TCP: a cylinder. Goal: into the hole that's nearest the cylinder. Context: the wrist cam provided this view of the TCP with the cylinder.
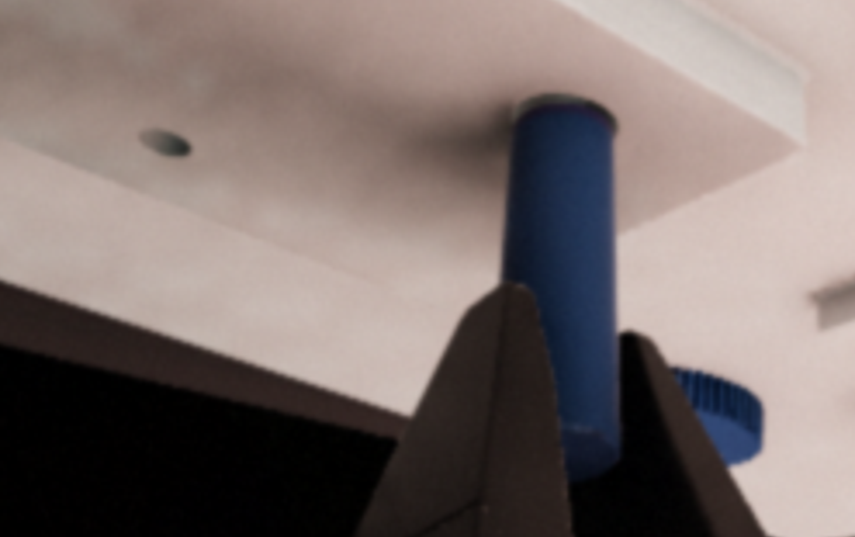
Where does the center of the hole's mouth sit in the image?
[564, 124]

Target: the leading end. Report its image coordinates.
[562, 134]

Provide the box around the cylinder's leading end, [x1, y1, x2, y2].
[510, 100, 614, 166]

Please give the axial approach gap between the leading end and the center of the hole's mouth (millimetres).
3 mm

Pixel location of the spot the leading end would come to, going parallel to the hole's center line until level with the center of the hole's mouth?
[564, 118]

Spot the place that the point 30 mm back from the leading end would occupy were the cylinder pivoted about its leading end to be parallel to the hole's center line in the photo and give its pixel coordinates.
[533, 323]

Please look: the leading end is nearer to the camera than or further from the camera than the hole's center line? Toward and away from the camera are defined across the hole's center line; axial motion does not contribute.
nearer

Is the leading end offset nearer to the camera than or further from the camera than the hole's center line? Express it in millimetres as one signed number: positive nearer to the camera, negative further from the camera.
+2

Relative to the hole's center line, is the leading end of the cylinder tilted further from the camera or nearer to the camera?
further

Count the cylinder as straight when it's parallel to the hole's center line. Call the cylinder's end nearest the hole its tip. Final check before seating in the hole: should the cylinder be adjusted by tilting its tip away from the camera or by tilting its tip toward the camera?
It should be adjusted by tilting its tip 8° toward the camera.

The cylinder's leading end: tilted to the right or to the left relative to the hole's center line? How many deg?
left, 6°

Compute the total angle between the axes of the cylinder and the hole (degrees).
10°
